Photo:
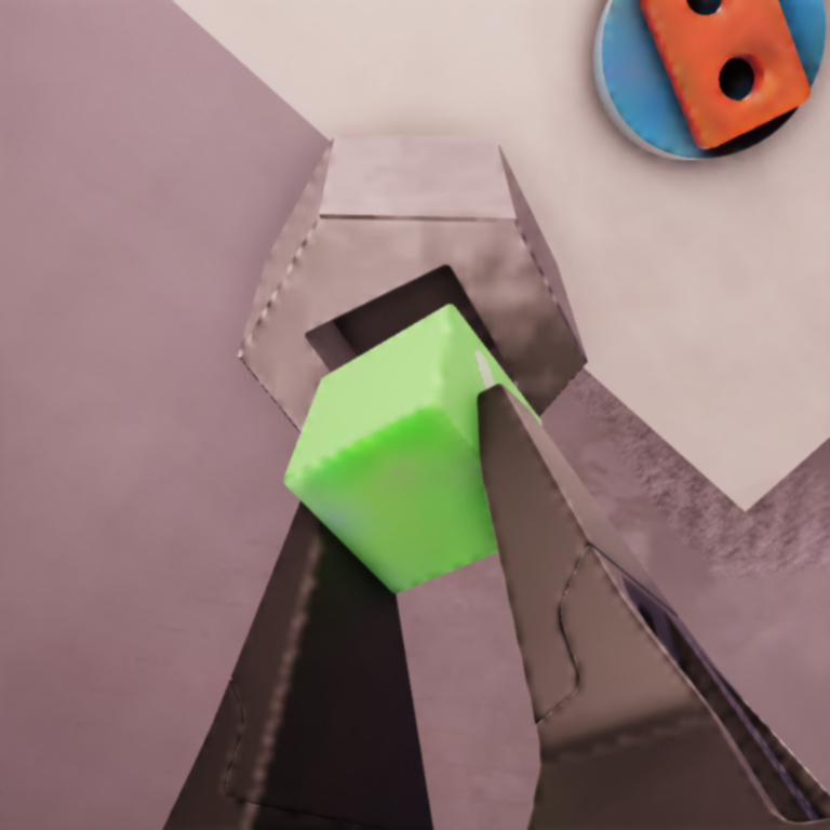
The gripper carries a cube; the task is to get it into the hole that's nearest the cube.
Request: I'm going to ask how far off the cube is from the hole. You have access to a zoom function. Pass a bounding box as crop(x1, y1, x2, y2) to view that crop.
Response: crop(220, 120, 660, 560)
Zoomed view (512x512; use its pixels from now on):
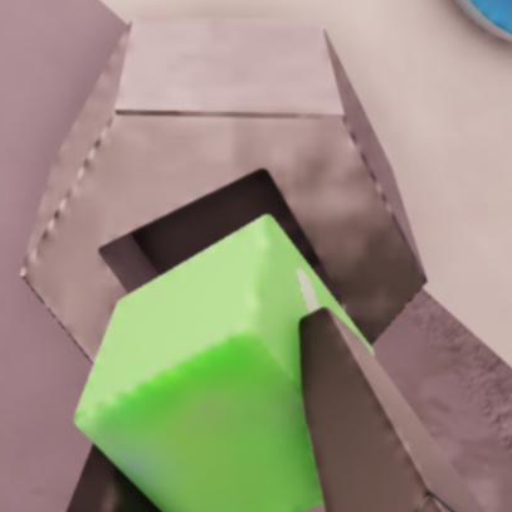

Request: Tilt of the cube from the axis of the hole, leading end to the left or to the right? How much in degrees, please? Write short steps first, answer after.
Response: Leading end at (245, 325)
20 mm back along its center line: (229, 414)
If it were straight, that would be at (249, 418)
The difference has a component of 19.8 px to the left
At about 7.84 px/mm, that's 19.8 / 7.84 = 2.5 mm
Its rear end leans asin(2.5 / 20) = 7° that way, so its leading end points to the right
Final answer: right, 7°

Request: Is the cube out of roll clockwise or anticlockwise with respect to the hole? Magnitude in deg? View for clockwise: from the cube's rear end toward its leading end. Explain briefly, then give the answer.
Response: Across its leading end, its midline runs from (172, 364) to (325, 283)
Matched to the hole, that would run from (165, 355) to (331, 293)
So it's rolled about 8° anticlockwise
Final answer: anticlockwise, 8°

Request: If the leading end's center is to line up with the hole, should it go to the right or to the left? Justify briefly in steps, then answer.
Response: Leading end at (245, 325), hole at (224, 280)
Gap along the axis ≈ 16.6 mm
Pushed straight in, it lands at (243, 262)
Its miss has a component of 18.8 px to the right
Scale that way ≈ 6.29 px/mm
Offset = 18.8 / 6.29 = 3.0 mm
Final answer: left

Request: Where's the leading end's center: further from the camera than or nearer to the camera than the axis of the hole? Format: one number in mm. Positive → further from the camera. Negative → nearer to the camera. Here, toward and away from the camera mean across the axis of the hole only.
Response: -3.2

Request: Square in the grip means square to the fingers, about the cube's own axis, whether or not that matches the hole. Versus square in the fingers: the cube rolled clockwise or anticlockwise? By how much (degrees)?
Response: anticlockwise, 1°

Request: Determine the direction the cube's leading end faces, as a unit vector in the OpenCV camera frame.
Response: [0.12, -0.58, 0.80]
